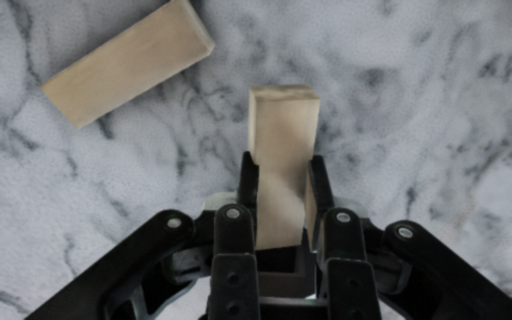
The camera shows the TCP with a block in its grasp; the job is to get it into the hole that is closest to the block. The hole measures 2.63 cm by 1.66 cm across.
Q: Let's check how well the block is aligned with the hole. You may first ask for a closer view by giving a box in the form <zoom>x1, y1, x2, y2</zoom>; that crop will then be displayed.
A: <zoom>140, 30, 400, 290</zoom>
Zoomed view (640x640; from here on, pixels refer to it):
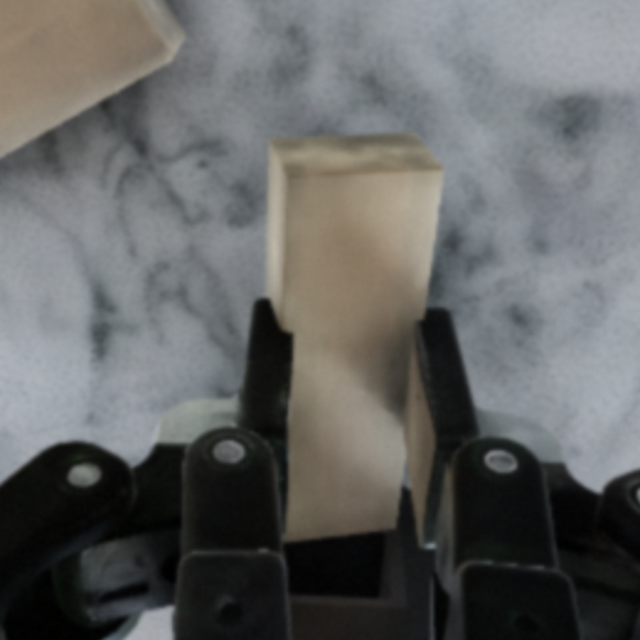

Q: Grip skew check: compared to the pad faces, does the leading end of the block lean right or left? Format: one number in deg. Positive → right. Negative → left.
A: 0

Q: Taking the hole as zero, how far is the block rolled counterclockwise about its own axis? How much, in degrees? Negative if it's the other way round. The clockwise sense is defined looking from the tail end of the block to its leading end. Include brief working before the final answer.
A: Across its leading end, its midline runs from [265, 517] to [385, 503]
Matched to the hole, that would run from [264, 507] to [388, 513]
So it's rolled about 14° counterclockwise
So: 14

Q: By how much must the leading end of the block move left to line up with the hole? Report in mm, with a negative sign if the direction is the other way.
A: 0.8

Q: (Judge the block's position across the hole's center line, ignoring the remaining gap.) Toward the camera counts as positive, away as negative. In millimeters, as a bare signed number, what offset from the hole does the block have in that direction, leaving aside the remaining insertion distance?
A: -10.7

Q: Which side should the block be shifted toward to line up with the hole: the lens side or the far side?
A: the lens side

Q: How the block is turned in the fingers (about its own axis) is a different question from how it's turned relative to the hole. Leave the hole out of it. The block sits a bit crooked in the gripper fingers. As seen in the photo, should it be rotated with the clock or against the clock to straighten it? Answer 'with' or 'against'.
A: with

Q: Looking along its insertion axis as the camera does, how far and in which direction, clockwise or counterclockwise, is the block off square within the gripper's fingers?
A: It's 13° counterclockwise off square in the fingers.

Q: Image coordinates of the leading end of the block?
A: [326, 510]

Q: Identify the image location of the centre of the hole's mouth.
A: [318, 561]

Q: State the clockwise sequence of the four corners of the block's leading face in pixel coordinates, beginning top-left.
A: [259, 492], [375, 479], [396, 529], [272, 545]

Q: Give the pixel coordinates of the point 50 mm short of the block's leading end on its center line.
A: [343, 291]

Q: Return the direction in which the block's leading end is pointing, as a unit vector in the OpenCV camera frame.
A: [-0.03, 0.84, 0.54]

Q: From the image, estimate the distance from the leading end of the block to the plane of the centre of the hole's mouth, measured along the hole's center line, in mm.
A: 2.9 mm

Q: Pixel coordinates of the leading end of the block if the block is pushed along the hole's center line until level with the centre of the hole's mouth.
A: [325, 521]
